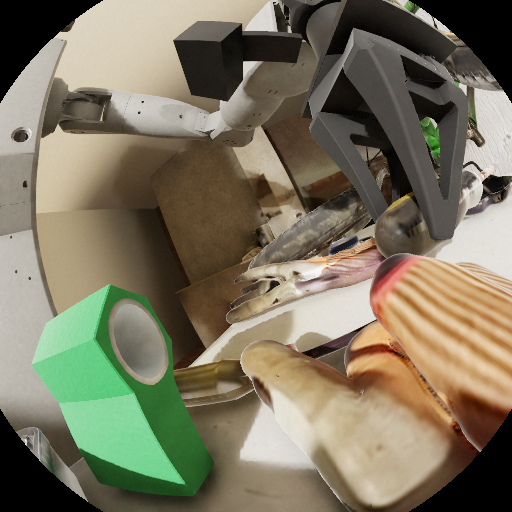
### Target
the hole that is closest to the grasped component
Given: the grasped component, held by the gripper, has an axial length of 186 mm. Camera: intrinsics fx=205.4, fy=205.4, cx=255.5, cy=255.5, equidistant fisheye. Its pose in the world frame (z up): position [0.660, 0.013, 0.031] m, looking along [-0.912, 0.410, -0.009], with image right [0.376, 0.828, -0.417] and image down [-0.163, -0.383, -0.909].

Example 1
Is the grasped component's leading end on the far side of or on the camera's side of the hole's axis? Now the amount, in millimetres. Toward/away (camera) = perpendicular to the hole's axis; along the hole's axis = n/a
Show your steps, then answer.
Leading end at (383, 245), hole at (141, 340)
Gap along the axis ≈ 99.1 mm
Pushed straight in, it lands at (152, 352)
Its miss has a component of 4.7 px away from the camera
Scale that way ≈ 1.43 px/mm
Offset = 4.7 / 1.43 = 3.3 mm
Final answer: Far side, 3.3 mm
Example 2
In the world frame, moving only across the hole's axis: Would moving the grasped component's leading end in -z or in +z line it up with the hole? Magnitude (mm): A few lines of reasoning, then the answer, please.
Move down in the image ≈ -5.7 mm, along [0.20, -0.08, -0.98]
Move away from the camera ≈ -3.3 mm, along [-0.91, 0.36, -0.21]
z: -5.7 × -0.98 + -3.3 × -0.21 = 6.3 mm
Final answer: +z, 6.3 mm
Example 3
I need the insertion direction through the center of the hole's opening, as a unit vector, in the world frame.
[-0.37, -0.93, 0.00]
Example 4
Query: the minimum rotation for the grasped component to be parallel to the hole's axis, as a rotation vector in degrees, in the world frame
[0, 0, -1]
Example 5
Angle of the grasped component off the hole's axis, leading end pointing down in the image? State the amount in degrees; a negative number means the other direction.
0
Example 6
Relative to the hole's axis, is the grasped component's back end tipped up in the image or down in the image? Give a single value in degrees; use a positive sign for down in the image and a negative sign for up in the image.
0
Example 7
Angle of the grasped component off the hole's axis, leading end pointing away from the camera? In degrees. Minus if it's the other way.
-1
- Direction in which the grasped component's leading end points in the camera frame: [-0.91, 0.42, -0.06]
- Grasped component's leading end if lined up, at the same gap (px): (380, 230)
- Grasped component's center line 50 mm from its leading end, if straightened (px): (442, 207)
